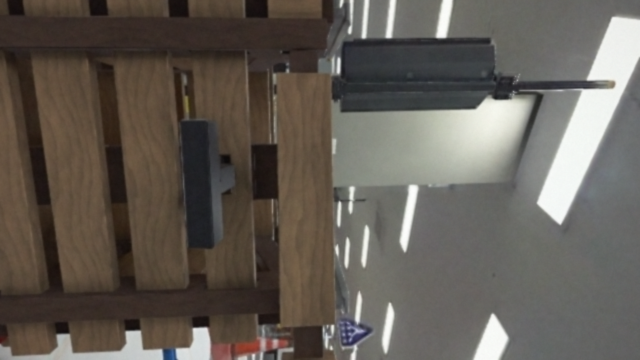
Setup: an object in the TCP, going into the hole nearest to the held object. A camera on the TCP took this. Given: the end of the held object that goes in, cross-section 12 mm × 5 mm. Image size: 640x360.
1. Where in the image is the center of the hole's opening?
[298, 52]

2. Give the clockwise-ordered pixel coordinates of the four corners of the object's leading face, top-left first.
[289, 49], [317, 49], [316, 53], [289, 53]

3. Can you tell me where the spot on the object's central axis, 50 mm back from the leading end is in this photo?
[305, 172]

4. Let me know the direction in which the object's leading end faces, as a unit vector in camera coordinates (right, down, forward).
[-0.02, -1.00, 0.02]

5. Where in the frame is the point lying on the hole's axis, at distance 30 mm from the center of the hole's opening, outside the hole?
[300, 123]

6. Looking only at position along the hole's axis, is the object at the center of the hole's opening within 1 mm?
Yes

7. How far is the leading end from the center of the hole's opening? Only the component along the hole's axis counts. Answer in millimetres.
1 mm

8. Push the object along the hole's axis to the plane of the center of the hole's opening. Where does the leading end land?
[303, 49]

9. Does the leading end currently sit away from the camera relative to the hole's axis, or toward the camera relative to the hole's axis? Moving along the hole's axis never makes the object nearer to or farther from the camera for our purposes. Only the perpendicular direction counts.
Toward

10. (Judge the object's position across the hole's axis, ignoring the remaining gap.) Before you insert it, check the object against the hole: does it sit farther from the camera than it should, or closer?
Closer

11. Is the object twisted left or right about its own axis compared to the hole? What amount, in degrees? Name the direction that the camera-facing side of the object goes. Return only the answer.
0°

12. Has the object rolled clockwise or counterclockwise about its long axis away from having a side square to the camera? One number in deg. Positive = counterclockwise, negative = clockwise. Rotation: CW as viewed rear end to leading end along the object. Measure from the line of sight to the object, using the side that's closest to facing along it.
-1

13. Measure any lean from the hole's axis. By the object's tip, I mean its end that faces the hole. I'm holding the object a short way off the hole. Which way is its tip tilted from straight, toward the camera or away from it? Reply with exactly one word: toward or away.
away

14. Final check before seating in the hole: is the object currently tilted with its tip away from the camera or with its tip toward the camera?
It is tilted with its tip 11° away from the camera.

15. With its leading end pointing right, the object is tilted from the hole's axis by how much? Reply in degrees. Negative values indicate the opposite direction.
0
